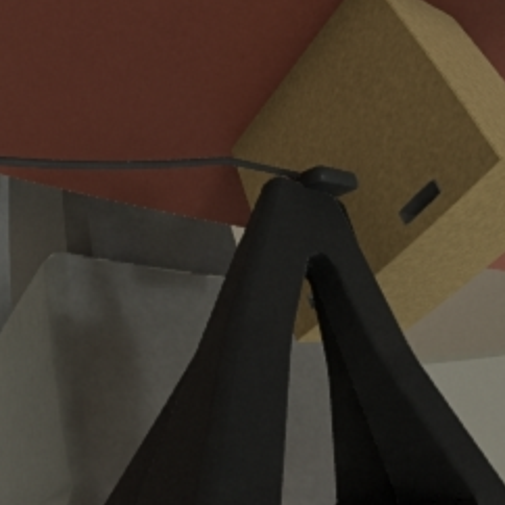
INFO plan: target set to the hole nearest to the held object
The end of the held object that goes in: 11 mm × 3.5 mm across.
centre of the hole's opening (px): (419, 202)
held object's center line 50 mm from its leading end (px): (95, 139)
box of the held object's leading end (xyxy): [320, 172, 362, 204]
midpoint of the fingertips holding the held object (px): (306, 189)
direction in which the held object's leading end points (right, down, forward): [0.76, 0.20, 0.62]
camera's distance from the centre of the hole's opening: 12.9 cm
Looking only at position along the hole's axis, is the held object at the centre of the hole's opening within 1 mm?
no
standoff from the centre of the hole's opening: 24 mm
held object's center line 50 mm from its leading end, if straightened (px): (88, 138)
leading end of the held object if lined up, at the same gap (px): (340, 187)
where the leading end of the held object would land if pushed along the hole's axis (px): (419, 203)
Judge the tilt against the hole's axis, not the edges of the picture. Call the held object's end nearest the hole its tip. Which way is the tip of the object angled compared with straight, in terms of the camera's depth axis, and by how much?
Away from the camera, 3°
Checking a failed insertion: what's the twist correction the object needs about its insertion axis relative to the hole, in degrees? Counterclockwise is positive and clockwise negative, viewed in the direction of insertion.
22°
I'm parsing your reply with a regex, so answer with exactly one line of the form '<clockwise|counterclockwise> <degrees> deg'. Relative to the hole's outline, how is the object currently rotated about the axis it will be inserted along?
clockwise 22 deg
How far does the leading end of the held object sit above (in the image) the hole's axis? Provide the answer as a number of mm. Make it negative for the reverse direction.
0
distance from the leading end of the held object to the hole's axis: 0 mm
